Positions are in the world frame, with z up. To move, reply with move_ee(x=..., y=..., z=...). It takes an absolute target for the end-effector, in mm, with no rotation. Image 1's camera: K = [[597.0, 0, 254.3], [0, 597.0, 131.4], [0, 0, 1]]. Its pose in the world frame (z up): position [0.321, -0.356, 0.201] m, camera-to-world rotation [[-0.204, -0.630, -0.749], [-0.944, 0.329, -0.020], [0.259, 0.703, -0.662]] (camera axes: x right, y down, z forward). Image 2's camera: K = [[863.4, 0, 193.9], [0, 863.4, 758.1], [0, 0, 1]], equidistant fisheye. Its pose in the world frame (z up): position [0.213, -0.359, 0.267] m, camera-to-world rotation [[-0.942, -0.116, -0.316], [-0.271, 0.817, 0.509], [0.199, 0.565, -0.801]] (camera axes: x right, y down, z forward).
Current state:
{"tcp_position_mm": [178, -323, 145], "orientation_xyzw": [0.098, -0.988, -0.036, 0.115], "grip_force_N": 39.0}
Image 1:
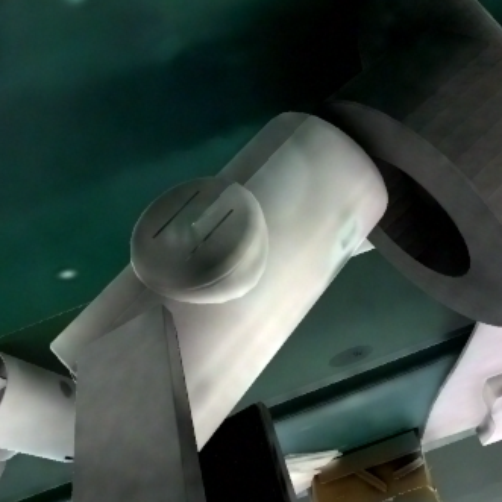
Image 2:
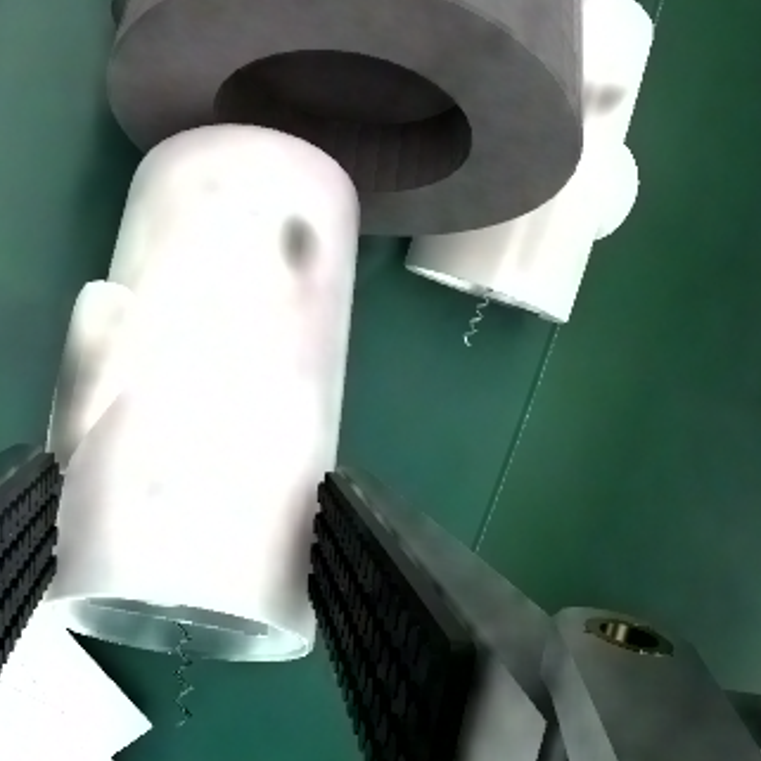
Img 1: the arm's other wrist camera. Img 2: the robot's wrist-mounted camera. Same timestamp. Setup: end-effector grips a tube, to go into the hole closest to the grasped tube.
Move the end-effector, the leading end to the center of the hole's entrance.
move_ee(x=171, y=-338, z=167)

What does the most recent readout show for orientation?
[0.098, -0.988, -0.036, 0.115]

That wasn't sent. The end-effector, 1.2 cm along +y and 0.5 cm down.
move_ee(x=178, y=-311, z=140)
